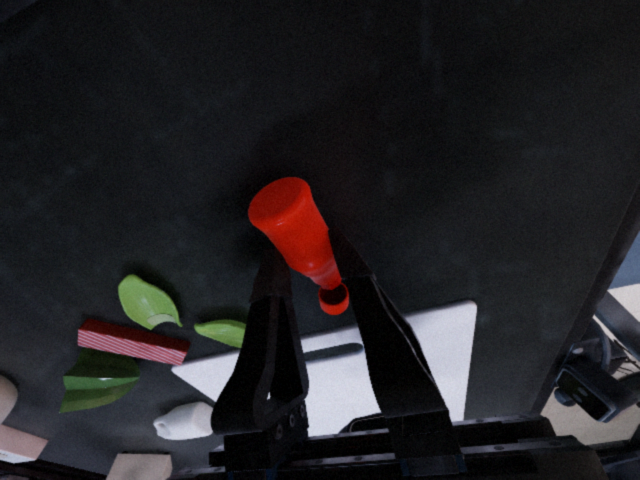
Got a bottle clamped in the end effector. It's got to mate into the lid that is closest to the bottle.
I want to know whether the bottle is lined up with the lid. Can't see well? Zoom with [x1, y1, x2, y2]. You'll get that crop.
[250, 190, 380, 320]
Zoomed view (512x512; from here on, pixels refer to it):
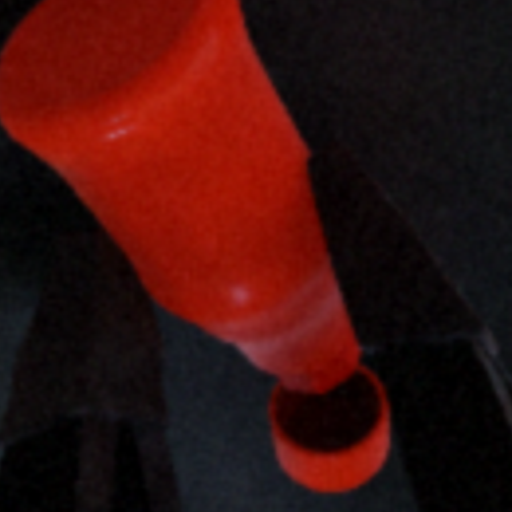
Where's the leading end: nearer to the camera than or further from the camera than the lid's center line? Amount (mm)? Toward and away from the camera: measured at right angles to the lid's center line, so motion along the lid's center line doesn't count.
Further, 1.4 mm
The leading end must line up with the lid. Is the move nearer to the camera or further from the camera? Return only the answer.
Nearer
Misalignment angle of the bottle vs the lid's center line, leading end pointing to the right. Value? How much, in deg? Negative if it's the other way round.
16.2
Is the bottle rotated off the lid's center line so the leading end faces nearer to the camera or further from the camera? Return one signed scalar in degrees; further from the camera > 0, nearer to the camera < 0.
3.1
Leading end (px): (317, 351)
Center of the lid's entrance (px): (327, 404)
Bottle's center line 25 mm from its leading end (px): (259, 263)
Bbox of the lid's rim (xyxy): [277, 363, 378, 449]
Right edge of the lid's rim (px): (378, 399)
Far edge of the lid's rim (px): (323, 363)
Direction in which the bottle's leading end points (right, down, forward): [0.37, 0.61, 0.70]
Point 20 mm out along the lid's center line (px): (319, 332)
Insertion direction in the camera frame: [0.10, 0.71, 0.70]
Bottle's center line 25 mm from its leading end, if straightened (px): (306, 246)
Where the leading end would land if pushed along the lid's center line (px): (323, 398)
